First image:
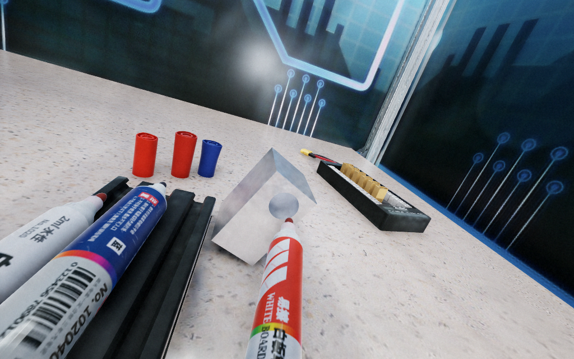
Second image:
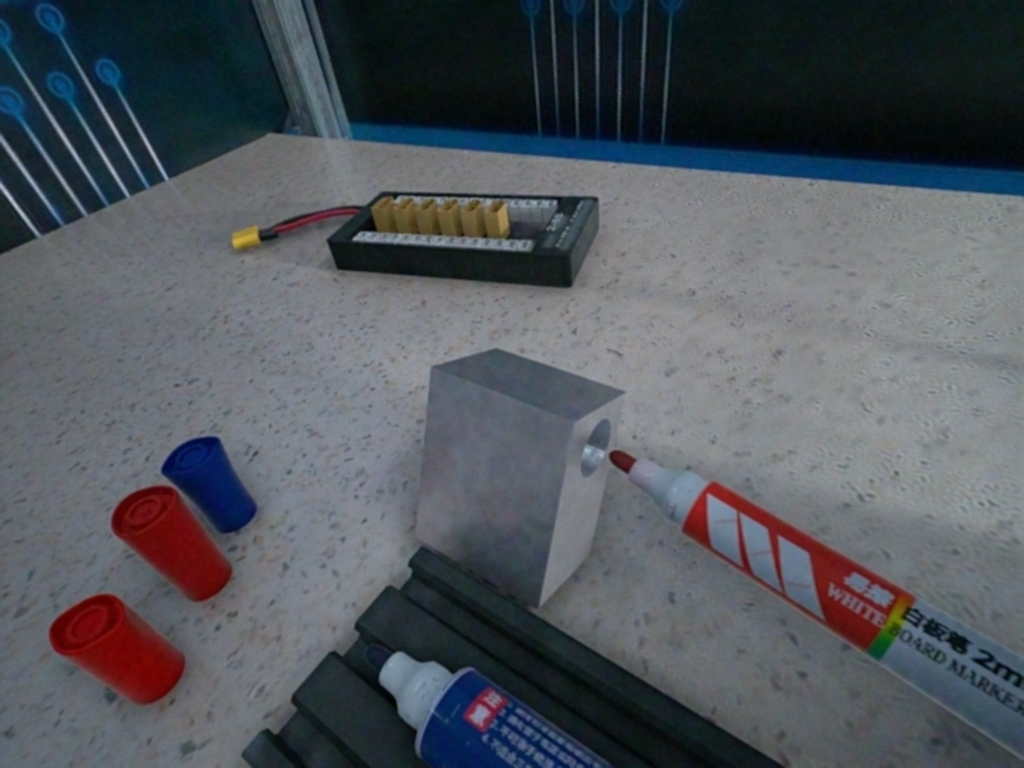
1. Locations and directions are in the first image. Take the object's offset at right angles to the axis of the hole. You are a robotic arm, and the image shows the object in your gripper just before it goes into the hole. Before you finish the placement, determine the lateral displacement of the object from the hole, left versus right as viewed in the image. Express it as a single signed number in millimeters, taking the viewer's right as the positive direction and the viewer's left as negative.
+1.5 mm
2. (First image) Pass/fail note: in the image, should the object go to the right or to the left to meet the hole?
To the left
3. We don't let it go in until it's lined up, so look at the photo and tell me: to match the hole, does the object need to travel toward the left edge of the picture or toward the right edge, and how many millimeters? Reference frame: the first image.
Toward the left edge, 1.5 mm
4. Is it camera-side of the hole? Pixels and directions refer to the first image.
No.
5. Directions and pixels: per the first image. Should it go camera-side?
Yes.
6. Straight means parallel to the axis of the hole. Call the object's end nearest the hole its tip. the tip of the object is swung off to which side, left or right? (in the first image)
right
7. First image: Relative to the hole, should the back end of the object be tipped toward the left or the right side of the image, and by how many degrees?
Toward the right side, 9.8 degrees
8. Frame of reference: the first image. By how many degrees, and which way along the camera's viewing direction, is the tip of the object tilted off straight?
2.1° away from the camera
